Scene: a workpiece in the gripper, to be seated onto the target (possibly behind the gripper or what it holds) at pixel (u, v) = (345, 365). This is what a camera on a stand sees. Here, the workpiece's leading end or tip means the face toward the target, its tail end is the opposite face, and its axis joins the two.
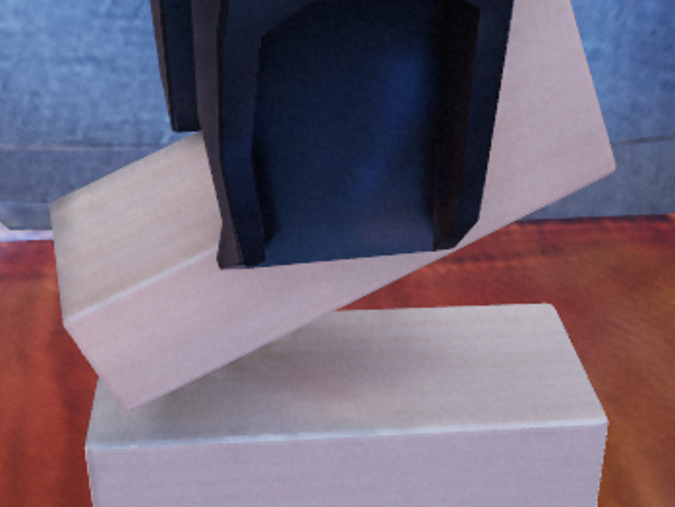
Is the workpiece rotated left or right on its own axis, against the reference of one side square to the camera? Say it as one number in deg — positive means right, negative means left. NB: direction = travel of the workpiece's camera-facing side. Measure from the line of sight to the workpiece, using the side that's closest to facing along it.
2
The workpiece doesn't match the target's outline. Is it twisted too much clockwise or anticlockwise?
anticlockwise
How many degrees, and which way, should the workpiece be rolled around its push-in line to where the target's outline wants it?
10° clockwise.
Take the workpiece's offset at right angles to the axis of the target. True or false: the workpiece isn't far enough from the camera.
False
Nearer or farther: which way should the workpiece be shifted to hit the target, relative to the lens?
Nearer
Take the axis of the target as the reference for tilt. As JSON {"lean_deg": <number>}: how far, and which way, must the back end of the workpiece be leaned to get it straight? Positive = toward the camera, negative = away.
{"lean_deg": -6}
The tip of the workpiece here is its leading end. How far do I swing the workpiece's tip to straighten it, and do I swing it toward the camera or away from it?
6°, toward the camera
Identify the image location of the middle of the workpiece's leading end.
(341, 233)
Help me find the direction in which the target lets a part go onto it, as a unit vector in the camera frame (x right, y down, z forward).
[-0.04, 0.85, 0.52]
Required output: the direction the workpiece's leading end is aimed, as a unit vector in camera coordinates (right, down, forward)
[0.33, 0.73, 0.59]
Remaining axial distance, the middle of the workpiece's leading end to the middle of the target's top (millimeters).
18.0 mm
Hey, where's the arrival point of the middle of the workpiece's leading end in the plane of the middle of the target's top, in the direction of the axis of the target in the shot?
(341, 361)
